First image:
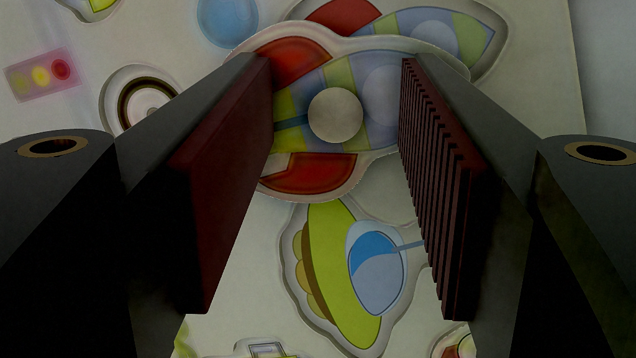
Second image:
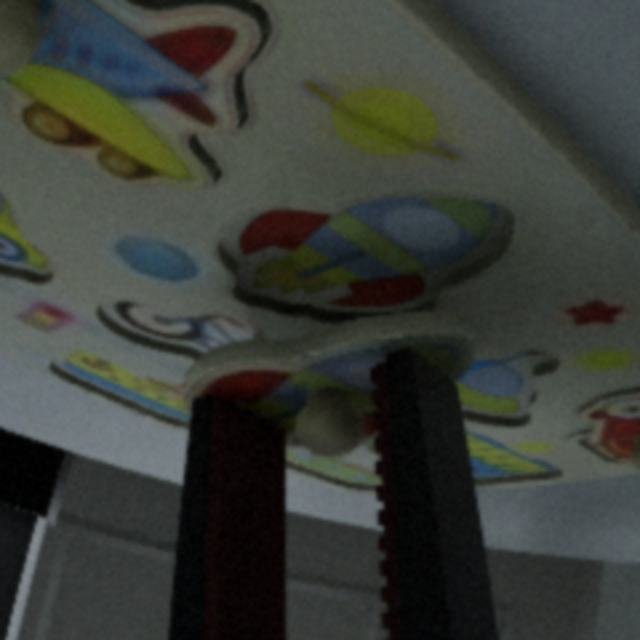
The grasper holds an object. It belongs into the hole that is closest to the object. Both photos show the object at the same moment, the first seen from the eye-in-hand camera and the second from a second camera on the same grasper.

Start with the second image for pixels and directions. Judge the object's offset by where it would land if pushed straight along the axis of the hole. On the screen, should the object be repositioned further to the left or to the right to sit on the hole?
It should be repositioned further to the right.

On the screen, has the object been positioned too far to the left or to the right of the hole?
It has been positioned too far to the left.

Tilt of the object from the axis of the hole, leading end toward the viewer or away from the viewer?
Away

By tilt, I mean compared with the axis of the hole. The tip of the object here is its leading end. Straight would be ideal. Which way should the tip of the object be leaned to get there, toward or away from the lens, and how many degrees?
Toward the lens, 6°

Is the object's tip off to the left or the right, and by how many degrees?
The left, 9°

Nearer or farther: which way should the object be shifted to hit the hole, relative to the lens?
Nearer

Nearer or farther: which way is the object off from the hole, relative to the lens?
Farther

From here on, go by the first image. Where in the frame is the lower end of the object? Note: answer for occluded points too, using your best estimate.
[324, 109]

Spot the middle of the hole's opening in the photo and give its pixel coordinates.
[371, 65]

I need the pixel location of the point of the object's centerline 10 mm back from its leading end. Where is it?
[322, 119]

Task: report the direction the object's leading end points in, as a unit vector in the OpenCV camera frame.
[0.05, -0.35, 0.94]

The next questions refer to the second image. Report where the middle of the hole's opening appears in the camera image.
[354, 268]

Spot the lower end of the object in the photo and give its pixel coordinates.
[320, 380]

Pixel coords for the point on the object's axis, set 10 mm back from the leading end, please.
[319, 427]

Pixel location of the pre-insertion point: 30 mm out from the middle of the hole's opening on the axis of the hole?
[328, 413]

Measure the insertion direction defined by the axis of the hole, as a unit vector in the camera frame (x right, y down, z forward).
[0.16, -0.82, 0.55]

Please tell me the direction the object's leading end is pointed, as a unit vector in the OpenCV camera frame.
[0.00, -0.78, 0.63]

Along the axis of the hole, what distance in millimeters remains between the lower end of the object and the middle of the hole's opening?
20.0 mm

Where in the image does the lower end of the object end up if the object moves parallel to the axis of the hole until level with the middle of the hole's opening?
[336, 292]

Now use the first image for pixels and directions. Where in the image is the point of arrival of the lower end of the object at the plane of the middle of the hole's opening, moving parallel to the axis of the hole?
[339, 94]

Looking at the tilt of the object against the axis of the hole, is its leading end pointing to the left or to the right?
Left

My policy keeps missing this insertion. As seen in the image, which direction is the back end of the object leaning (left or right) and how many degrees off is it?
Right, 11 degrees
